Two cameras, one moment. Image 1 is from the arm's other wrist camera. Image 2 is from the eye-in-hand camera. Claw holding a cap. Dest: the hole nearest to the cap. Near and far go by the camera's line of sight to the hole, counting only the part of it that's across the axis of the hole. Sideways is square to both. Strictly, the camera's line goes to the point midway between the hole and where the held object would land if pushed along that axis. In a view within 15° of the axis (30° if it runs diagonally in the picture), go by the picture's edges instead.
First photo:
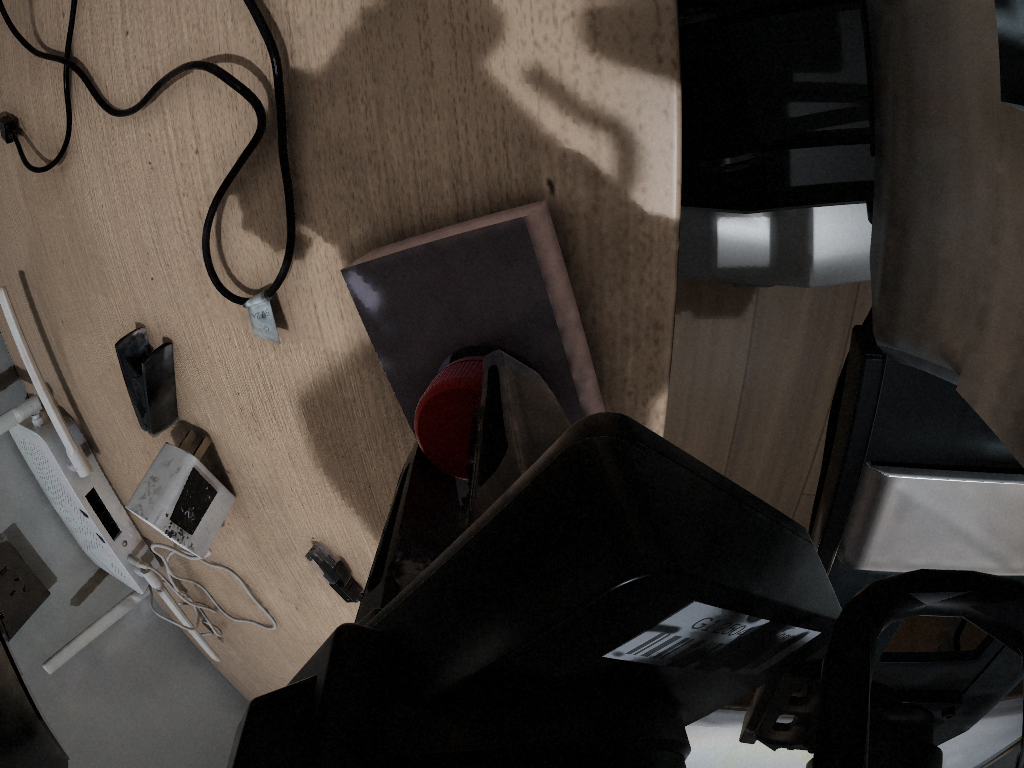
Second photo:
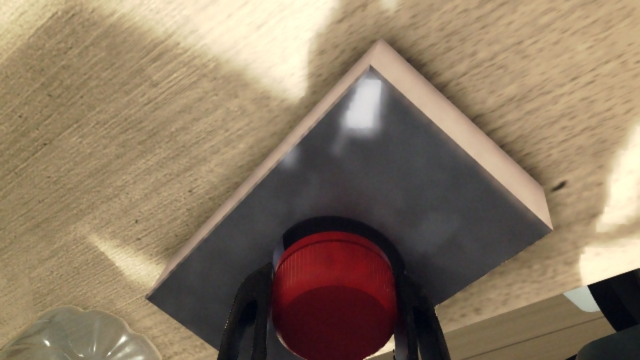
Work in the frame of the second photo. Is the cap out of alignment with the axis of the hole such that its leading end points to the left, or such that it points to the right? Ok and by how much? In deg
11° left

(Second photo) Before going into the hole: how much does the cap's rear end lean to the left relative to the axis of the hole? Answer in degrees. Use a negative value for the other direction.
-11

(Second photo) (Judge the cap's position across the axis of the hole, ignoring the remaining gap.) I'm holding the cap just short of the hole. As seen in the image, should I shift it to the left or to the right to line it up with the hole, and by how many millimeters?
To the right, 0.7 mm

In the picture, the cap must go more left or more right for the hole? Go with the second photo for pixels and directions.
More right

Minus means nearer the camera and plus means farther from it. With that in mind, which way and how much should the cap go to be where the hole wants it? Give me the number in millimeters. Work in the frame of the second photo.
+1.7 mm

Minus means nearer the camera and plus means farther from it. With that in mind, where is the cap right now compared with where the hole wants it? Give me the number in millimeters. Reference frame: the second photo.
-1.7 mm
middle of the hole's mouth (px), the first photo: (493, 400)
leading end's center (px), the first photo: (481, 407)
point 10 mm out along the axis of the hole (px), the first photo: (481, 420)
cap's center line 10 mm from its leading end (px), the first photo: (473, 423)
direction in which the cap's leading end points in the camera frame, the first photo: [0.18, -0.38, 0.91]
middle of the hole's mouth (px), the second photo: (338, 271)
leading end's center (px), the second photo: (333, 278)
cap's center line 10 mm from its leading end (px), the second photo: (334, 305)
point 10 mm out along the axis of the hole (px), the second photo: (331, 297)
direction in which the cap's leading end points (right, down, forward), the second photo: [0.01, -0.52, 0.85]
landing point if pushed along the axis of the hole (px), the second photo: (337, 266)
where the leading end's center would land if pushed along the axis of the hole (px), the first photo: (487, 397)
